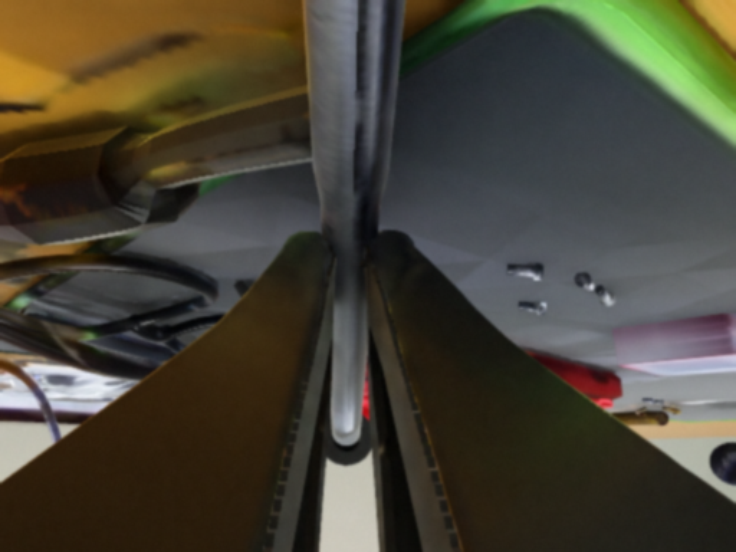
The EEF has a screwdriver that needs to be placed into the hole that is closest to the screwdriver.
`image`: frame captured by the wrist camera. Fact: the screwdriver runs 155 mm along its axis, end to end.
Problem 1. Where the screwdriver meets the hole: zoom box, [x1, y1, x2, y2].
[260, 360, 410, 510]
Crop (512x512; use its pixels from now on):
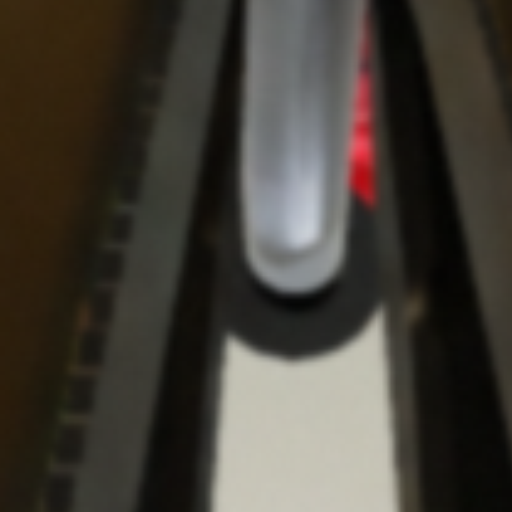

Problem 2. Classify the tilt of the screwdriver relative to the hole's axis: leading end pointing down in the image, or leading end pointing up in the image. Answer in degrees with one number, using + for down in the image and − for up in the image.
13

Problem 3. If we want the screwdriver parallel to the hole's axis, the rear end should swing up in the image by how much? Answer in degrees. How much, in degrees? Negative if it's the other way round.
-13

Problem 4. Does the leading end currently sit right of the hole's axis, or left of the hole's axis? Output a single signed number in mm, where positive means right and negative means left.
-0.4

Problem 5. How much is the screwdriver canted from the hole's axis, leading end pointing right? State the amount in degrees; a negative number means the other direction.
1

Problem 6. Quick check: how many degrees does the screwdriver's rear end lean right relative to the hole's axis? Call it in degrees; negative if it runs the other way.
-1

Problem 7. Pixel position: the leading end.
[294, 244]

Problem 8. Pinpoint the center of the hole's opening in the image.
[295, 263]

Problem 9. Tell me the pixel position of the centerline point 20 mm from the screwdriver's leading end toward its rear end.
[296, 160]

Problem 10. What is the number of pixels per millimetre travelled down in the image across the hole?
12.5

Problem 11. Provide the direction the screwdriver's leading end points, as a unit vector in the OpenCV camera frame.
[-0.03, 0.48, 0.87]

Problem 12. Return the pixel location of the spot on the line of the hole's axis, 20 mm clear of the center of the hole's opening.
[300, 251]

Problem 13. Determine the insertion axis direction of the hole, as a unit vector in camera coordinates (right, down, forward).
[-0.05, 0.28, 0.96]

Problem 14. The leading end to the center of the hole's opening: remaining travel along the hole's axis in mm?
Can't tell exactly when looking along the axis: roughly 5 to 25 mm. A side view would settle it.

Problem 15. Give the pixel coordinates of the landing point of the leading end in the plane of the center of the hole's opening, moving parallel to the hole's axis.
[290, 258]

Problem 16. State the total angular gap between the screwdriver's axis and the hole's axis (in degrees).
13 deg
